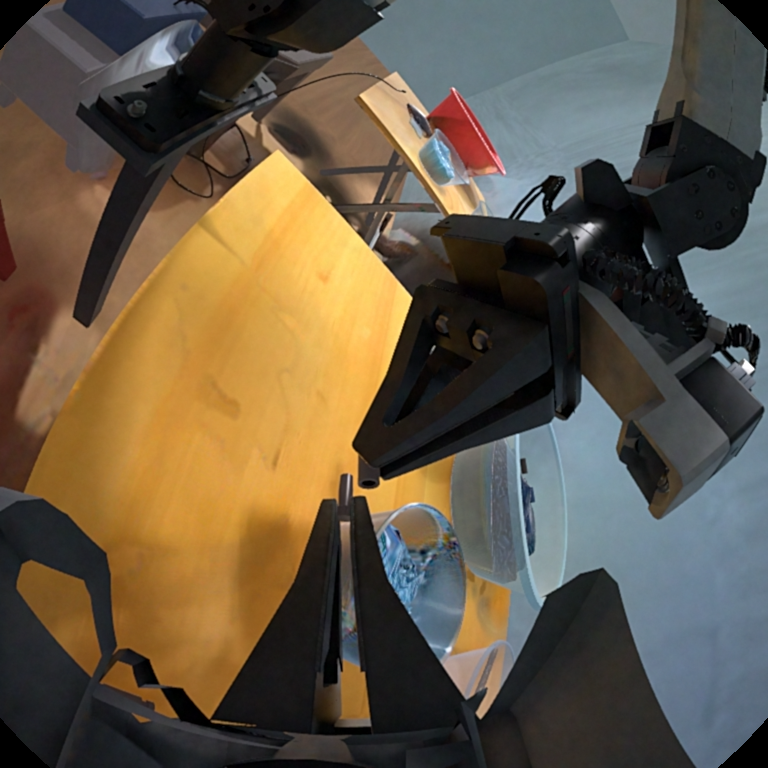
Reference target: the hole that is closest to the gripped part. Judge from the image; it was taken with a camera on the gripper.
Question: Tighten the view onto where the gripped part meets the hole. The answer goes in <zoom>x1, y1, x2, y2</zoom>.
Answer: <zoom>290, 430, 410, 550</zoom>
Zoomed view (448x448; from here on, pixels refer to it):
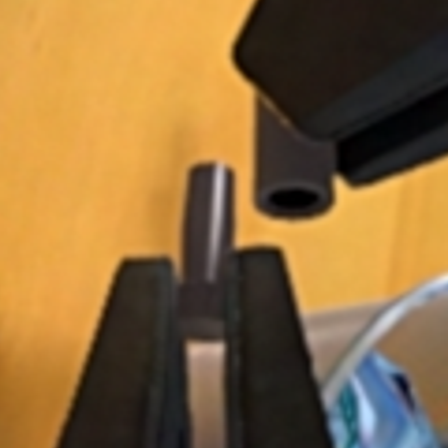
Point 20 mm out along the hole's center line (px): (292, 382)
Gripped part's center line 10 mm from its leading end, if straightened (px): (206, 266)
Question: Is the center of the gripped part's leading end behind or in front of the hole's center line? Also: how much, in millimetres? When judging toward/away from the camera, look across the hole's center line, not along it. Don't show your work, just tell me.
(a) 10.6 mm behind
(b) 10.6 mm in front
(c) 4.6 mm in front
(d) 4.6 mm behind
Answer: b
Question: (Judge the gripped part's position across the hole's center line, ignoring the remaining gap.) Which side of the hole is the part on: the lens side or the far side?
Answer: the lens side
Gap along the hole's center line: 3.2 mm
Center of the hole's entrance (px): (294, 202)
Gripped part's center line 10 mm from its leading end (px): (206, 269)
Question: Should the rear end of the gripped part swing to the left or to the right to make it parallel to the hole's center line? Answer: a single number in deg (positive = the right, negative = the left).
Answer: 0
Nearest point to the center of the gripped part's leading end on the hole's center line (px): (294, 229)
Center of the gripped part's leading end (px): (211, 172)
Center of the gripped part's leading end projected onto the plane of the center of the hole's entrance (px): (212, 144)
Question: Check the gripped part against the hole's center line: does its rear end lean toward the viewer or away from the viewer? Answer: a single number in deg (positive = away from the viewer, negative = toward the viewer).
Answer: +4
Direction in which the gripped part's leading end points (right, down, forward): [-0.01, -0.74, 0.67]
